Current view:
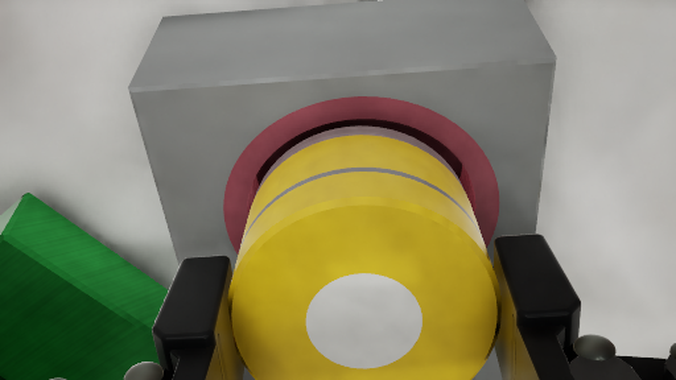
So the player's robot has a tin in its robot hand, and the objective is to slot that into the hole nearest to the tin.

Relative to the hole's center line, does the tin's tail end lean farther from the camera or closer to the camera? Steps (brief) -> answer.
If it were straight, the tin would be seen about 40° from end-on
It's seen about 29° from end-on
Its tail end leans 40 - 29 = 11° closer to the camera, so its leading end points farther from the camera
Answer: Closer

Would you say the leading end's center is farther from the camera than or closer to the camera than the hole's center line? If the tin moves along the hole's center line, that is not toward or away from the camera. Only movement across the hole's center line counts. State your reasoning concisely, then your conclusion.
Leading end at (360, 227), hole at (361, 217)
Gap along the axis ≈ 7.3 mm
Pushed straight in, it lands at (358, 202)
Its miss has a component of 15.3 px closer to the camera
Scale that way ≈ 4.32 px/mm
Offset = 15.3 / 4.32 = 3.5 mm
Answer: Closer
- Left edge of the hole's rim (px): (247, 222)
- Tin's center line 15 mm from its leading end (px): (362, 275)
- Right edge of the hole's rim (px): (475, 211)
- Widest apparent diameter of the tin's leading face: 218 px
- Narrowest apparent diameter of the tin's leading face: 191 px
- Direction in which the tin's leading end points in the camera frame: [0.01, -0.44, 0.90]
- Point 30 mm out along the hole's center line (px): (367, 343)
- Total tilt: 11 degrees
